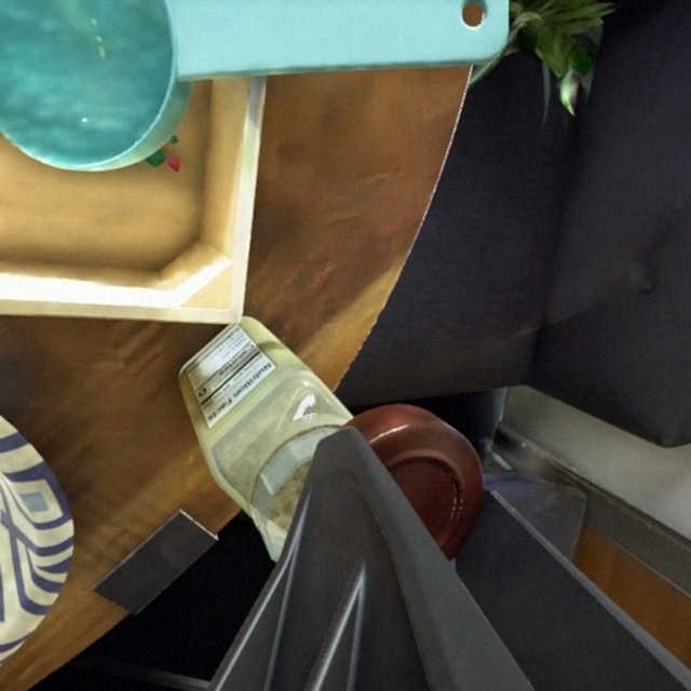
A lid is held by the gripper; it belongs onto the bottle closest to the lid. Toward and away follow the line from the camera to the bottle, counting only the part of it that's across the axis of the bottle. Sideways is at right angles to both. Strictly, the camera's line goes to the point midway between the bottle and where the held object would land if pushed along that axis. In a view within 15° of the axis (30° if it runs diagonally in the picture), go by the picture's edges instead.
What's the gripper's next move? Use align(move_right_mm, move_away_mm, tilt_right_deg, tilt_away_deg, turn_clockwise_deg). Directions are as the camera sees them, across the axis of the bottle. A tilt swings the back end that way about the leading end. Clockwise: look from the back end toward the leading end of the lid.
align(-13.6, 1.0, 0, 4, 0)
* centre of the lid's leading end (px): [384, 487]
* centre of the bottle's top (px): [333, 510]
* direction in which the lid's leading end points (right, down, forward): [-0.39, -0.24, 0.89]
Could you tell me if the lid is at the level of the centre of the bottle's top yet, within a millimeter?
no
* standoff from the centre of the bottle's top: 6.6 mm
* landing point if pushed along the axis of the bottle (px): [371, 473]
